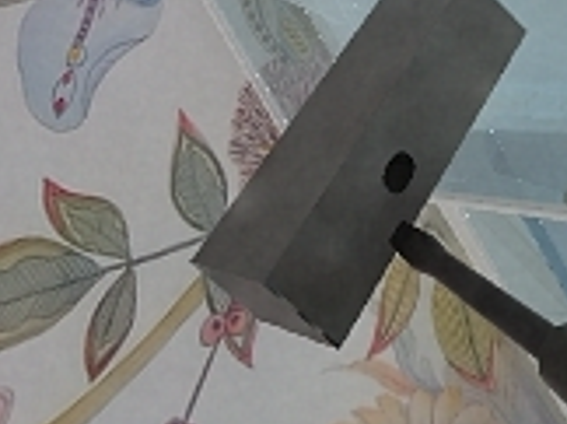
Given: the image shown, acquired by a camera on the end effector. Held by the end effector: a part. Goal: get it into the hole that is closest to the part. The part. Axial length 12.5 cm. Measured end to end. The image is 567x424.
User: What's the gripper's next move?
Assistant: Tilt the part's rear end 12.3° up in the image and 6.1° away from the camera, pivoting on its leading end. Move the part 9.3 mm up in the image and 0.8 mm away from the camera. Then push it straight in.

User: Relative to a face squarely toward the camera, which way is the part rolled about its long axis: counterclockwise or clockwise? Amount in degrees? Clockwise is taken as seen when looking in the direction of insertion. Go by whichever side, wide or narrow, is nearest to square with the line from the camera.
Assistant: Can't tell exactly from this view: somewhere between 17.0° clockwise and 12.0° counterclockwise. A closer look or another angle would help.

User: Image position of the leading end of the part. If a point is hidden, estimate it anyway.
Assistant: (396, 231)

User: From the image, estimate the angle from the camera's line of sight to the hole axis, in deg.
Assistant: 31.9°

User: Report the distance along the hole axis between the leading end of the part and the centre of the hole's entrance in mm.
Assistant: 2.1 mm

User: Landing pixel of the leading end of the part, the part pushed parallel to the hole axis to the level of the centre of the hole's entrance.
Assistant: (389, 230)

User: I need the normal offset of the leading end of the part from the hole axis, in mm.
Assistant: 9.3 mm
